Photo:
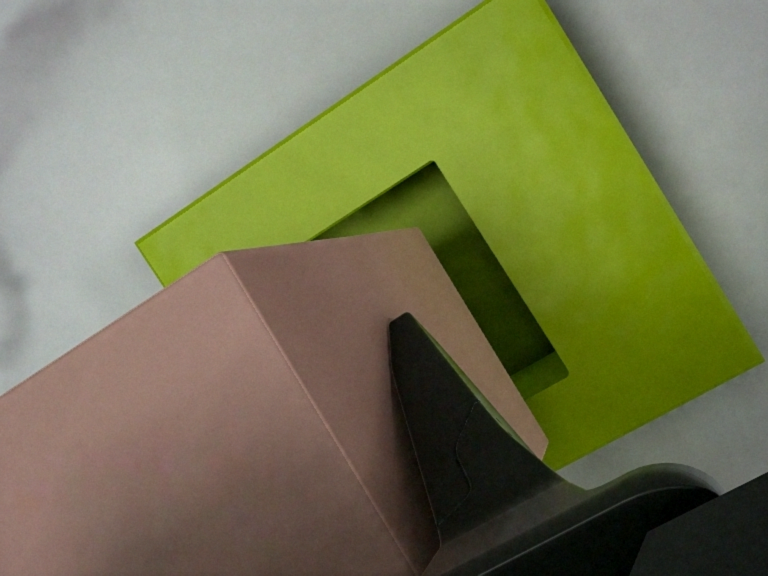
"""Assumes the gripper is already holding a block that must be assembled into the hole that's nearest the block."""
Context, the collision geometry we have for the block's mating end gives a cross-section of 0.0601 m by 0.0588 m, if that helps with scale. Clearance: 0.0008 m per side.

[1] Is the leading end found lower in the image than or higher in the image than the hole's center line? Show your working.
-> Leading end at (378, 394), hole at (393, 332)
Gap along the axis ≈ 5.1 mm
Pushed straight in, it lands at (382, 387)
Its miss has a component of 55.5 px down in the image
Scale that way ≈ 3.96 px/mm
Offset = 55.5 / 3.96 = 14.0 mm
Answer: lower
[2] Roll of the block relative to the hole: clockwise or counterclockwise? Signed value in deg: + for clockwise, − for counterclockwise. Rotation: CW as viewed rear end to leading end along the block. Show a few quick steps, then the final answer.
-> Across its leading end, its midline runs from (316, 289) to (441, 500)
Matched to the hole, that would run from (317, 289) to (440, 500)
So it's rolled about 0°
Answer: 0
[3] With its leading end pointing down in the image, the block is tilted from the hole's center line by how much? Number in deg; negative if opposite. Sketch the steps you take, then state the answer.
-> Leading end at (378, 394)
50 mm back along its center line: (304, 448)
If it were straight, that would be at (330, 476)
The difference has a component of 24.8 px up in the image
At about 5.05 px/mm, that's 24.8 / 5.05 = 4.9 mm
Its rear end leans asin(4.9 / 50) = 6° that way, so its leading end points down in the image
Answer: 6
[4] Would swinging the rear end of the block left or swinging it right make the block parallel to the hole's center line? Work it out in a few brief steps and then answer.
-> Leading end at (378, 394)
50 mm back along its center line: (304, 448)
If it were straight, that would be at (330, 476)
The difference has a component of 25.7 px left
At about 5.22 px/mm, that's 25.7 / 5.22 = 4.9 mm
Its rear end leans asin(4.9 / 50) = 6° that way, so its leading end points right
Answer: right
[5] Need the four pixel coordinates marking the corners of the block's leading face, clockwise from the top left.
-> (221, 350), (419, 224), (550, 442), (339, 553)
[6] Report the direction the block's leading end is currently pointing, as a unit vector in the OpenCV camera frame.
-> [0.27, -0.09, 0.96]
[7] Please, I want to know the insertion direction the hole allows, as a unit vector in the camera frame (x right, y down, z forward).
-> [0.17, -0.19, 0.97]
